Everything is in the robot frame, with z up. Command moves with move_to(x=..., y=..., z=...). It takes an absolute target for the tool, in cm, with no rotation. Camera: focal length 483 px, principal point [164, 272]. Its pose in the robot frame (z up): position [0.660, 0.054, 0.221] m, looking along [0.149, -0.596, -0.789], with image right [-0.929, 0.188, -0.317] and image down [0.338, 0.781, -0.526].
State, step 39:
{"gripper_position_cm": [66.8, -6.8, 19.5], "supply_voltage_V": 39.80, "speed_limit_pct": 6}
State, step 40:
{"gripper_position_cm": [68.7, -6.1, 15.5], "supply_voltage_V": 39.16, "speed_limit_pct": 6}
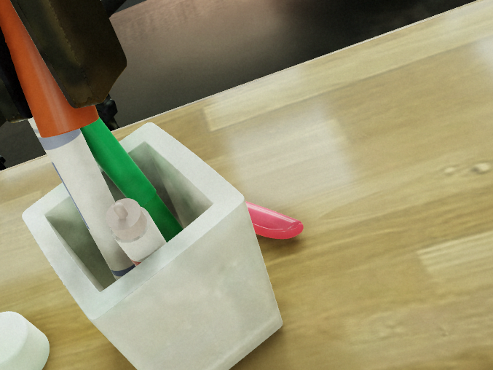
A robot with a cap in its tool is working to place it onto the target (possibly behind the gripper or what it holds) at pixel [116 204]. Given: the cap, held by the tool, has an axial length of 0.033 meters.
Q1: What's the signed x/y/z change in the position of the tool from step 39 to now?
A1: [1.9, 0.7, -4.0]
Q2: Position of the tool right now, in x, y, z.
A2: [68.7, -6.1, 15.5]
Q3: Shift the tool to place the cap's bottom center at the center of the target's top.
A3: move_to(x=68.7, y=-6.1, z=12.3)
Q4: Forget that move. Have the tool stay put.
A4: move_to(x=68.7, y=-6.1, z=15.5)
